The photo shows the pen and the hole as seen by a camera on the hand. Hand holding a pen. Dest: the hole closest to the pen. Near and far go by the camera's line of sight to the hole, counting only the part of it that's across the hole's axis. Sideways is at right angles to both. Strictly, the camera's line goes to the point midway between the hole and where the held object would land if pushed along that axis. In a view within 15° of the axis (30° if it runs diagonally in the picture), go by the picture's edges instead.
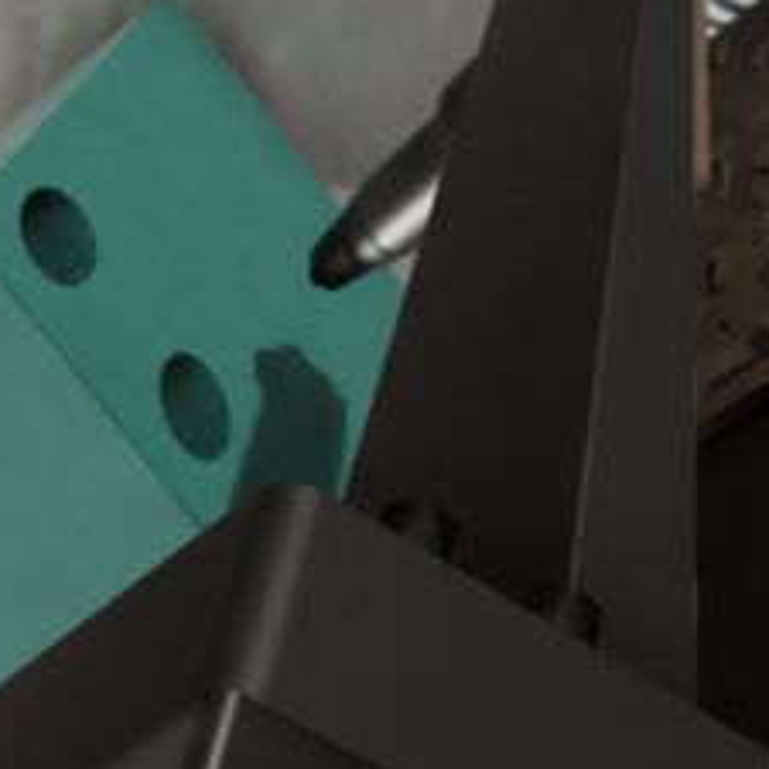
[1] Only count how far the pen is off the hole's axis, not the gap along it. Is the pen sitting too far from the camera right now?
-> Yes
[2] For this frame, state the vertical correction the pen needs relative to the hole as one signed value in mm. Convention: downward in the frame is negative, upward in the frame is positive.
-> -2.1 mm
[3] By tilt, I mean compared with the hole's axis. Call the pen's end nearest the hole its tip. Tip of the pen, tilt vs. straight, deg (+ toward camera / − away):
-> -25°
